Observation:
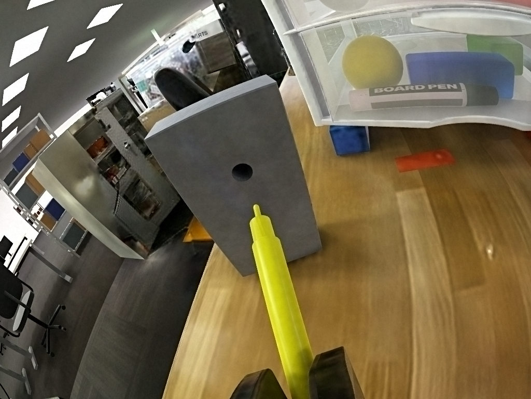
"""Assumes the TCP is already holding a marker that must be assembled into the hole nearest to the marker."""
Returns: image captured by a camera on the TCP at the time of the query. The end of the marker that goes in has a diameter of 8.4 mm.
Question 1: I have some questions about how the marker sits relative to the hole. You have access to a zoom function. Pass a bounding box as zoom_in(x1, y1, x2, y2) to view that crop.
zoom_in(170, 140, 300, 270)
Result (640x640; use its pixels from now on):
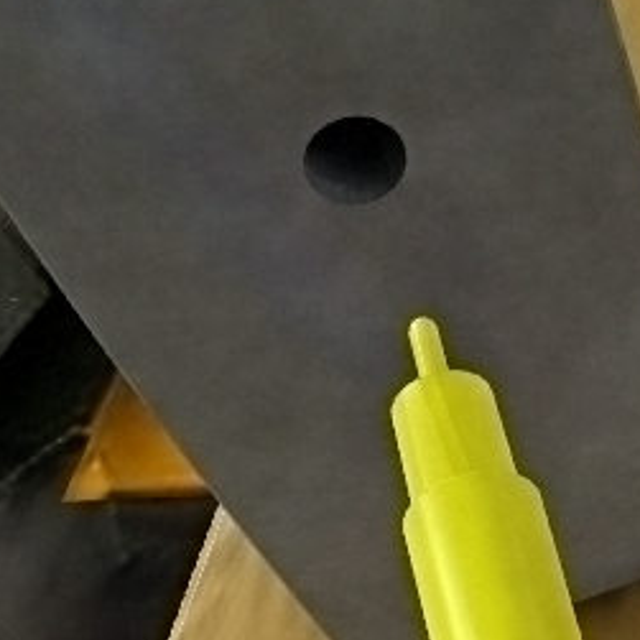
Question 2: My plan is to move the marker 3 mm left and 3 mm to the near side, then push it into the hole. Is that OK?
No. Tilt the marker's tail end 7° to the near side, pivoting on its leading end. Then make that move, and slide it straight in.
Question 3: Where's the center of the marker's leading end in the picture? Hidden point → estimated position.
[420, 321]
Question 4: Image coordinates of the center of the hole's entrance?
[355, 161]
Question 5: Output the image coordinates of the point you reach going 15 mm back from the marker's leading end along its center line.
[455, 455]
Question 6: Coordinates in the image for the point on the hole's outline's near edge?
[345, 117]
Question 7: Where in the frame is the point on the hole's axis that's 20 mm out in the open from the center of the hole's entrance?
[376, 280]
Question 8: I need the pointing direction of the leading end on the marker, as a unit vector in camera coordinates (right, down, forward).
[-0.21, -0.69, 0.69]
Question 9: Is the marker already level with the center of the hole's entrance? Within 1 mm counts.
No
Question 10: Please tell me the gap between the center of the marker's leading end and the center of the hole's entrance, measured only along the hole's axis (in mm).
23 mm
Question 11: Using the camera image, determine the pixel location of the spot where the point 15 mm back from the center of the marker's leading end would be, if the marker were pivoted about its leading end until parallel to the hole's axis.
[448, 442]
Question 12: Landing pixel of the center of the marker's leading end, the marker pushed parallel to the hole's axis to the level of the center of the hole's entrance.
[389, 181]
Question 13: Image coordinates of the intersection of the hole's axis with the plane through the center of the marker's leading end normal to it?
[380, 300]
